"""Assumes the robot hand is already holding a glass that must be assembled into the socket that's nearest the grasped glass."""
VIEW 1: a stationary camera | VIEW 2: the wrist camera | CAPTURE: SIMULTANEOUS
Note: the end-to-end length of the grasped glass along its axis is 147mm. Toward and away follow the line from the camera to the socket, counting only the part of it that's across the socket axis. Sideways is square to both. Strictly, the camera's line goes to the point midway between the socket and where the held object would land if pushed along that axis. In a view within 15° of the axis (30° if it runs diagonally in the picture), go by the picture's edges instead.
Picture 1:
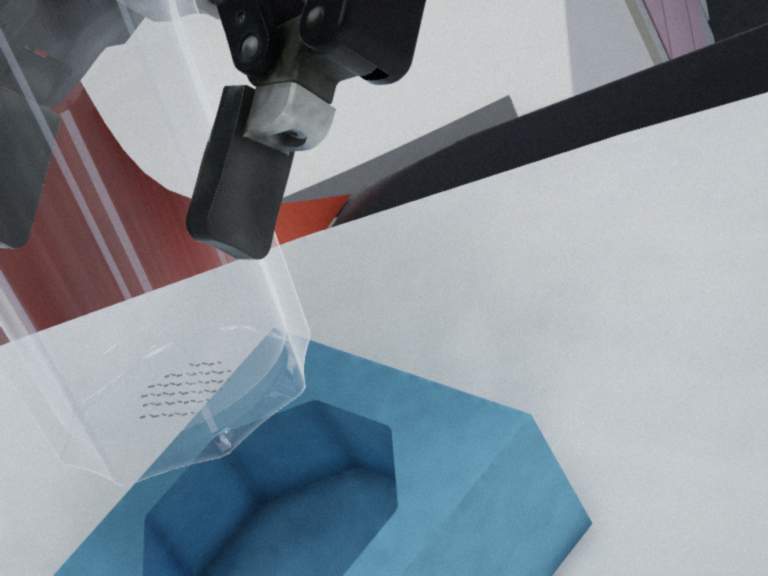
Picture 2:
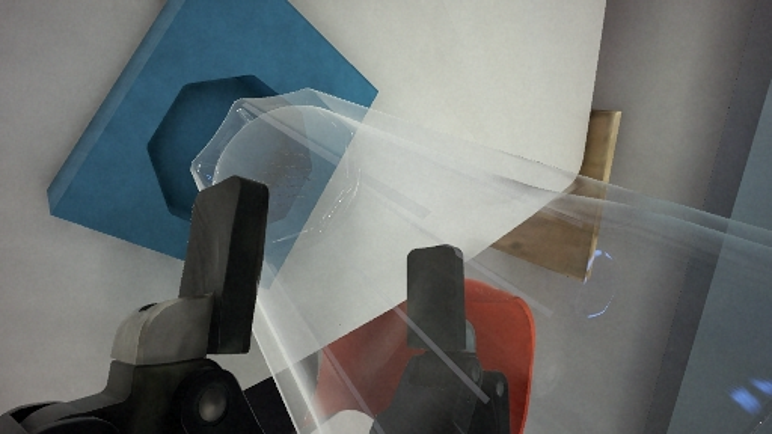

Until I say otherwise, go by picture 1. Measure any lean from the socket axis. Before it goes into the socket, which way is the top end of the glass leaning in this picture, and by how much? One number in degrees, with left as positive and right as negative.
-8°

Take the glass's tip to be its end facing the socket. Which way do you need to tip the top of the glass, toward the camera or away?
toward

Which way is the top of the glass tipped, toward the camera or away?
away

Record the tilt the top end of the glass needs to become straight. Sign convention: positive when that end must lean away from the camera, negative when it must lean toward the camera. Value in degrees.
-8°
